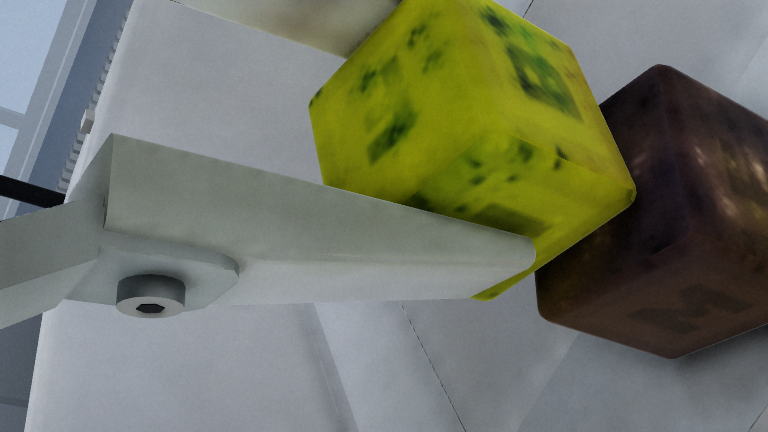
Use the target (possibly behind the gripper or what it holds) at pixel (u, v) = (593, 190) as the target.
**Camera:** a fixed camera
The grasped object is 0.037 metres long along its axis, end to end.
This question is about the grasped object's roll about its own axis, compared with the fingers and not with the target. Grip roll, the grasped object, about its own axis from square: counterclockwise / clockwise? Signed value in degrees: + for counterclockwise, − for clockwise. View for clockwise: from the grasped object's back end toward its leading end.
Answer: 12

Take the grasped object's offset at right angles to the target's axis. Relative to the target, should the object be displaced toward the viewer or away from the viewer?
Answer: Toward the viewer

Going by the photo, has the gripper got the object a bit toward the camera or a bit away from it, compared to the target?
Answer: A bit away from the camera, 12 mm.

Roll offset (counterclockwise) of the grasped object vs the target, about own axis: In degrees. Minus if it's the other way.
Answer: 10

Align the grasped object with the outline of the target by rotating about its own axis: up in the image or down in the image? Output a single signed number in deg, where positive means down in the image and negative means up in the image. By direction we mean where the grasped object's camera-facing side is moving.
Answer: 10

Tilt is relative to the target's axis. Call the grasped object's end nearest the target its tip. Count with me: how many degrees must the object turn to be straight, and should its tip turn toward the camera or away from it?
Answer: 11 degrees, toward the camera.

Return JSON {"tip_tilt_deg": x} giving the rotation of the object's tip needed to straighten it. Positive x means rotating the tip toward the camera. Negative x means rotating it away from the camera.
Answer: {"tip_tilt_deg": 11}

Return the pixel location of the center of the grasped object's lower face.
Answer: [531, 176]

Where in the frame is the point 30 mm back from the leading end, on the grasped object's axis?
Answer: [412, 126]

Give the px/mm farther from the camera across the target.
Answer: 3.8

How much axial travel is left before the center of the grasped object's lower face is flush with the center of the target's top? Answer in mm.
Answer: 5 mm

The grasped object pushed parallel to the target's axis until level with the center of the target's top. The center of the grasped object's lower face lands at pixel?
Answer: [551, 184]

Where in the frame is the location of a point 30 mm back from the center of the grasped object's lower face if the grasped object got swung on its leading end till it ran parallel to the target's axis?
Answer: [396, 120]

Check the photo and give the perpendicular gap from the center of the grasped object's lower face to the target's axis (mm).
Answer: 12 mm
